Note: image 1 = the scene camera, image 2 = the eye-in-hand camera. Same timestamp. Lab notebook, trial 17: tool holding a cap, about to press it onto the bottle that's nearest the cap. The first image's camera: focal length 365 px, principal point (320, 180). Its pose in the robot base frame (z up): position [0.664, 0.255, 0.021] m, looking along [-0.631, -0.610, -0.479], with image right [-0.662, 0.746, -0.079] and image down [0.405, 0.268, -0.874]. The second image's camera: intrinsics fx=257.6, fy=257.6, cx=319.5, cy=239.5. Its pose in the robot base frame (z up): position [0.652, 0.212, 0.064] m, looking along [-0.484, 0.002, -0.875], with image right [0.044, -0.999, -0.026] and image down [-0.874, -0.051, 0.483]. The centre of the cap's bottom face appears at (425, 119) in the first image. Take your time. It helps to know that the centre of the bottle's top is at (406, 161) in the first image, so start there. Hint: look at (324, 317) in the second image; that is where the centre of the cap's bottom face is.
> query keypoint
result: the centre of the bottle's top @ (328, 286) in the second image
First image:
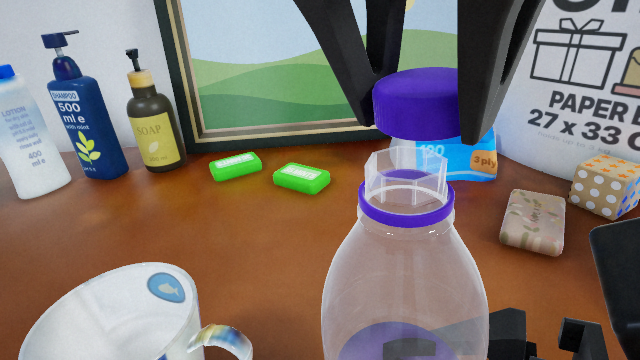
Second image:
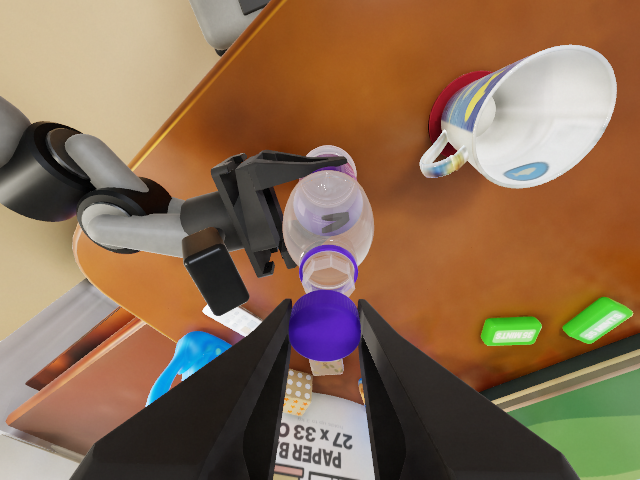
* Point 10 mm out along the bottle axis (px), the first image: (407, 130)
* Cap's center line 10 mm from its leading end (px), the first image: (426, 86)
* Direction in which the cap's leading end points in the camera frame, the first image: [0.13, 0.84, 0.52]
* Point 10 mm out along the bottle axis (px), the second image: (328, 301)
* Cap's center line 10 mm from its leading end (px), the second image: (324, 334)
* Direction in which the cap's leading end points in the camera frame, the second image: [0.02, -0.42, 0.91]
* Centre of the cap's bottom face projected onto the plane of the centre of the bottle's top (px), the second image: (324, 299)
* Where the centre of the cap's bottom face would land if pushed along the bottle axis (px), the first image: (423, 153)
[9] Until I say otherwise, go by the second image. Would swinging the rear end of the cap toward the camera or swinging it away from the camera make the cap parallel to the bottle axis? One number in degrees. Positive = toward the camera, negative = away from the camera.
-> -4.2
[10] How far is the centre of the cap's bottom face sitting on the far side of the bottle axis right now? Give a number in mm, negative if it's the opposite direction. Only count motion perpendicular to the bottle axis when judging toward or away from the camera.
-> 8
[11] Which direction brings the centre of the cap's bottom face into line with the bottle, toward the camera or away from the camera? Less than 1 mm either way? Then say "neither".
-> Toward
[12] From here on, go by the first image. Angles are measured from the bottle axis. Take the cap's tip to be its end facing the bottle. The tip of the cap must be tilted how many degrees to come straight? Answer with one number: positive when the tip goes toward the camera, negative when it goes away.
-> +3.6°
